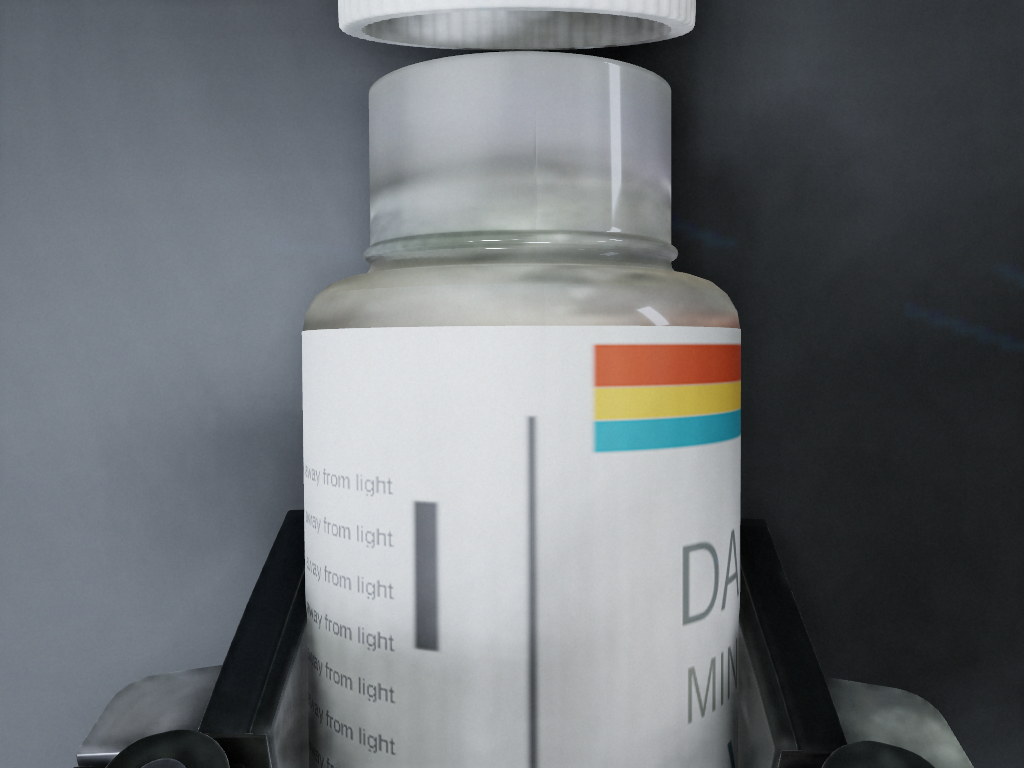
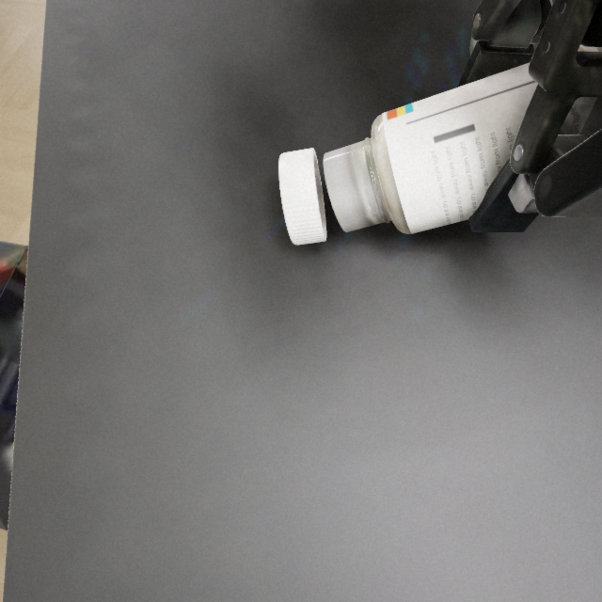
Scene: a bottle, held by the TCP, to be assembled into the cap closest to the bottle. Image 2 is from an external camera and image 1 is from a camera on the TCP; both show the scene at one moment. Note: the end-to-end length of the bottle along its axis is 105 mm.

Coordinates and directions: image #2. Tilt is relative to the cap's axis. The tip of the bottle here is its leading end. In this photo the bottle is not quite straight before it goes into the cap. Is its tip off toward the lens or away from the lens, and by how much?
Away from the lens, 9°
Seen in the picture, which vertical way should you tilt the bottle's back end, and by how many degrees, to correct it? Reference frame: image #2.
Down, 8°
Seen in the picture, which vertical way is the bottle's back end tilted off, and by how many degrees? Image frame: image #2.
Up, 8°
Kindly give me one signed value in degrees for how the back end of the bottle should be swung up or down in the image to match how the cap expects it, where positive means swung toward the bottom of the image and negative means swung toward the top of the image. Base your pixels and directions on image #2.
+8°
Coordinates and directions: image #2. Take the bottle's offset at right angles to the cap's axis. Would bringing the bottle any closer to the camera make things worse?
No
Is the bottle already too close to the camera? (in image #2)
No
